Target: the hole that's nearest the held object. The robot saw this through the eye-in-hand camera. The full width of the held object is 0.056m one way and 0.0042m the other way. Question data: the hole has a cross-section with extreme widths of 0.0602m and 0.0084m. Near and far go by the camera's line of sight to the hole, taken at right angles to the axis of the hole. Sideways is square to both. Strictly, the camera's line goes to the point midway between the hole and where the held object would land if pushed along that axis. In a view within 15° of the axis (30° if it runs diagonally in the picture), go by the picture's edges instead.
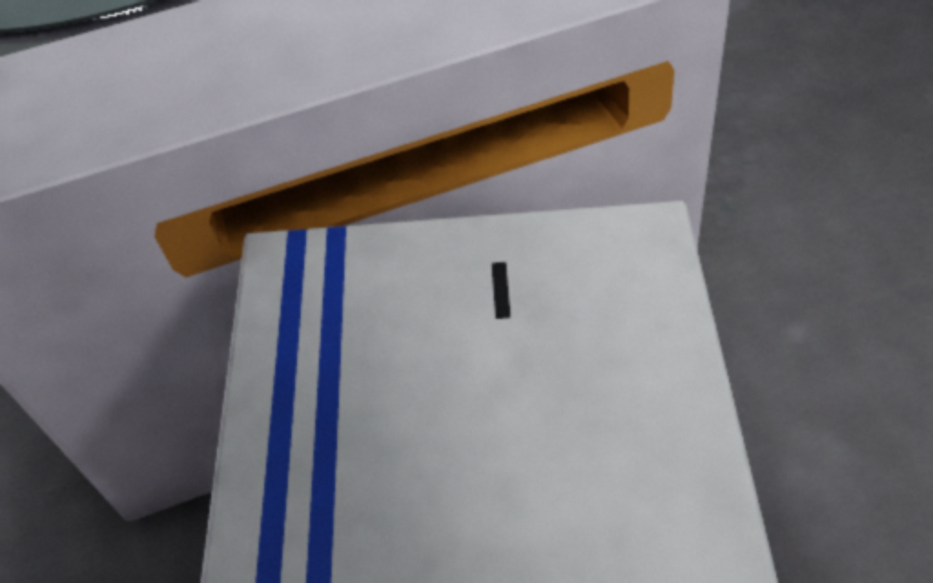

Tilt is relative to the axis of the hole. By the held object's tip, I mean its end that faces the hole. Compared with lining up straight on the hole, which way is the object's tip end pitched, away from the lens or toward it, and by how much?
Toward the lens, 4°

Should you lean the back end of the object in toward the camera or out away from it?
toward

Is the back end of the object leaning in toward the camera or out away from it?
away

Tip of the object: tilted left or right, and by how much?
Right by 19°

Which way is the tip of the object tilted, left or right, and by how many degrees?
Right, 19 degrees
